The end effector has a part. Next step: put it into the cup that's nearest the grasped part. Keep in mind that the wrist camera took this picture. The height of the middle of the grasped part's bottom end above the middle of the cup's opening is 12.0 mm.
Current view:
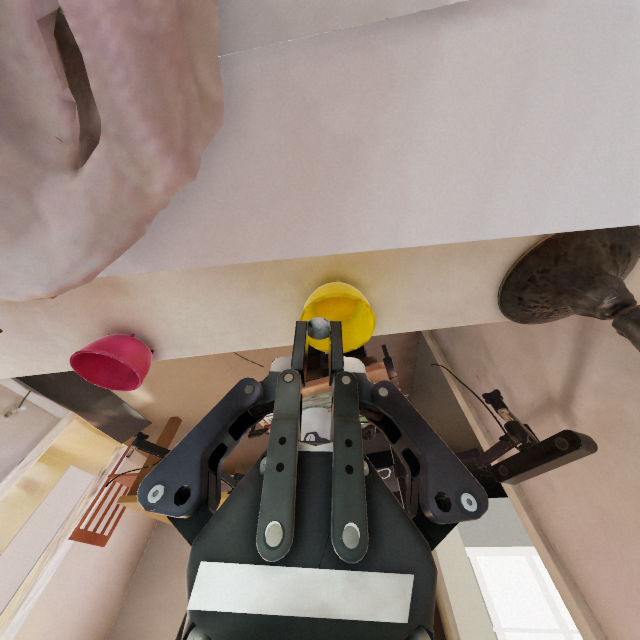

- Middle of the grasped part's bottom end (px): (319, 325)
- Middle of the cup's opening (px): (337, 326)
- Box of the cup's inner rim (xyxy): [301, 297, 373, 351]
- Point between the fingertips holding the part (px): (319, 330)
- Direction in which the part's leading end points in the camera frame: [0.02, -0.67, 0.74]
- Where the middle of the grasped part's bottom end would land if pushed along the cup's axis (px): (319, 314)
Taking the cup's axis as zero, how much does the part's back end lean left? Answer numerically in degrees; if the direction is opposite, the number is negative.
1
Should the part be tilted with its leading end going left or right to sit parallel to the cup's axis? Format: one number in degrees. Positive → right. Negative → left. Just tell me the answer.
-1
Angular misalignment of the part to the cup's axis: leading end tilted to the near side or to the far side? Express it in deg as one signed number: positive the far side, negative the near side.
-4
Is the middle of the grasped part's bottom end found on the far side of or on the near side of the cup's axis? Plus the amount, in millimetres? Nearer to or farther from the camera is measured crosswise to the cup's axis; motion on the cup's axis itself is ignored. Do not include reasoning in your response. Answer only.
11.9 mm to the near side
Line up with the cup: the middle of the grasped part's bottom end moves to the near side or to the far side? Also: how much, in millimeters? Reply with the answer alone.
11.9 mm to the far side
